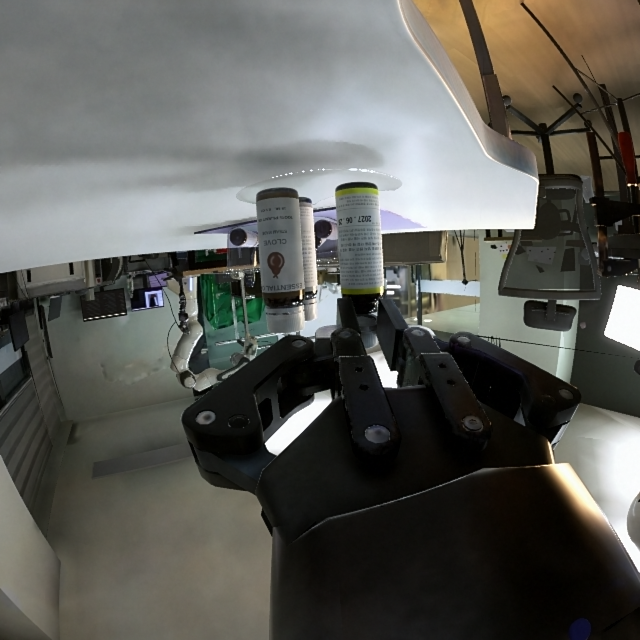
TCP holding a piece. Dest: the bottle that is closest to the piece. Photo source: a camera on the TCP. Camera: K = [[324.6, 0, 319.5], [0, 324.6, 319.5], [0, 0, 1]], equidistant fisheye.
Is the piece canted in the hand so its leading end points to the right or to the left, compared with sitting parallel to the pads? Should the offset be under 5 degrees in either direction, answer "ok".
ok
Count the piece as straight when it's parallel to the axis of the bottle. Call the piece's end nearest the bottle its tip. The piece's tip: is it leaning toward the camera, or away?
toward
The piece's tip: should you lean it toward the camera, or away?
away
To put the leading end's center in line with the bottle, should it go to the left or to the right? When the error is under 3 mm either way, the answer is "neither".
neither
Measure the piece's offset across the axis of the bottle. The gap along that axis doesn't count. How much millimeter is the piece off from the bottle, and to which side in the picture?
1.1 mm to the left
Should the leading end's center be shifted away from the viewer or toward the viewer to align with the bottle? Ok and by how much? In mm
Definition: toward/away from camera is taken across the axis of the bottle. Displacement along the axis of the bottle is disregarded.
Unclear from this view: probably between 7.0 mm toward and 7.0 mm away. A closer look or another angle would help.
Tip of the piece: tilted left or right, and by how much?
Right by 5°
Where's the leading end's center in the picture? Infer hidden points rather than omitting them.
(361, 318)
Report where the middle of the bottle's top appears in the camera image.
(363, 311)
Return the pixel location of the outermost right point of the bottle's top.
(377, 311)
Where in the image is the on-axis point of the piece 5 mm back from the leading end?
(361, 326)
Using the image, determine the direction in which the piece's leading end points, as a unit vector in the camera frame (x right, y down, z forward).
[0.01, -0.93, -0.38]
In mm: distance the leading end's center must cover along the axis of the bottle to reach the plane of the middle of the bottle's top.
3.8 mm
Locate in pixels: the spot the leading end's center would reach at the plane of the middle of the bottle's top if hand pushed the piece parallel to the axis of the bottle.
(361, 311)
